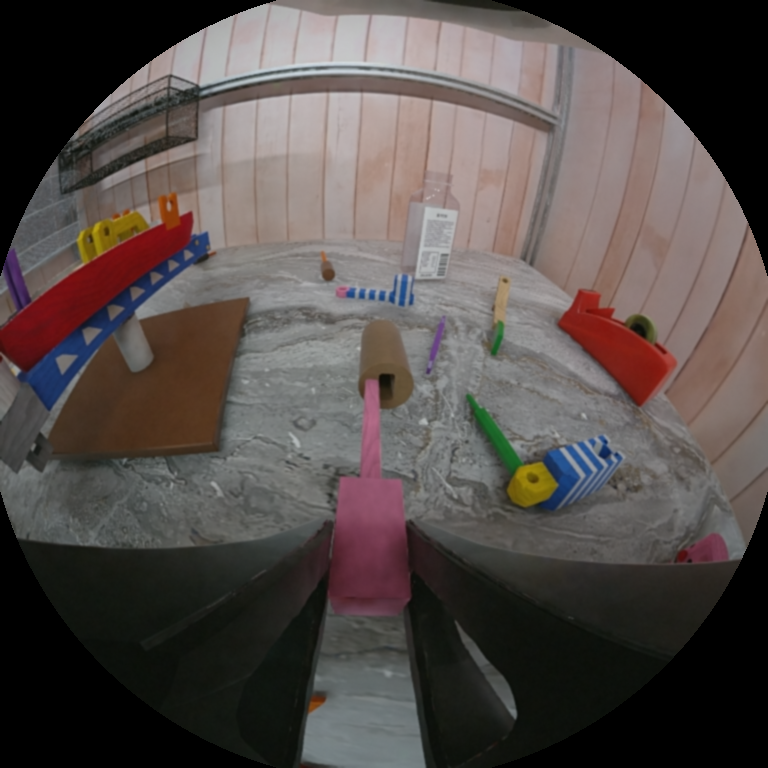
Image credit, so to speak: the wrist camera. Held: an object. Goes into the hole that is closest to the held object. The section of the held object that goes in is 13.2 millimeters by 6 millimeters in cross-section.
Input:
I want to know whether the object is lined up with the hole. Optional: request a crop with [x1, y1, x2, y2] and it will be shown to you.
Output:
[330, 350, 440, 460]
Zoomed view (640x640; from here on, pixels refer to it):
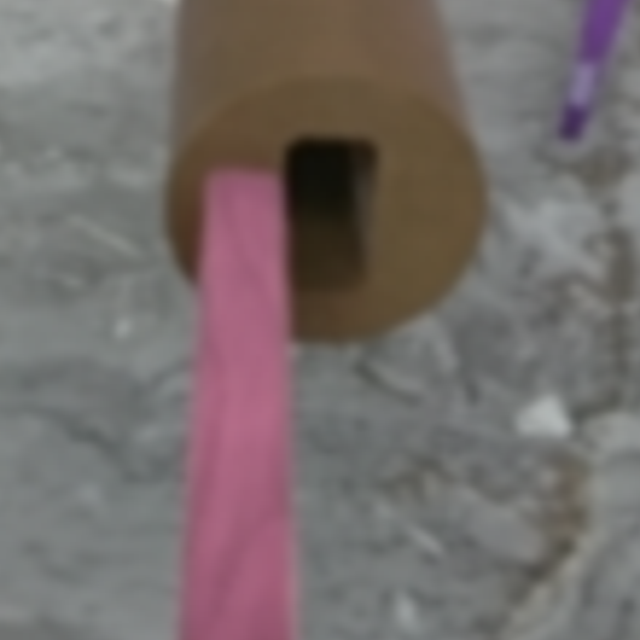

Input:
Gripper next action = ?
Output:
Turn the object 2° anticlockwise, as seen from its back end. Move the object 6.7 mm to the right. Then push it straight in.

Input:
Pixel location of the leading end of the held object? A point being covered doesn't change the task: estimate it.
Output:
(242, 221)

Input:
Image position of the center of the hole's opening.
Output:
(327, 217)

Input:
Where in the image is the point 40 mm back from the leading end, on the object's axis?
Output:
(232, 582)

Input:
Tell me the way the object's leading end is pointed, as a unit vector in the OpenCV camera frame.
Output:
[-0.02, -0.51, 0.86]

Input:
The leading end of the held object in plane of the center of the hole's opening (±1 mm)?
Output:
yes

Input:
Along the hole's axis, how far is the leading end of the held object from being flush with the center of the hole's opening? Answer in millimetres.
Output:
0.3 mm

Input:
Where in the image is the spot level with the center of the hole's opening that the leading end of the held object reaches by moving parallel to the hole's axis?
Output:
(242, 218)

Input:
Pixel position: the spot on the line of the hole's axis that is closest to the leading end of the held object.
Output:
(327, 219)

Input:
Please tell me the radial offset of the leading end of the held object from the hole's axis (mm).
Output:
6.7 mm
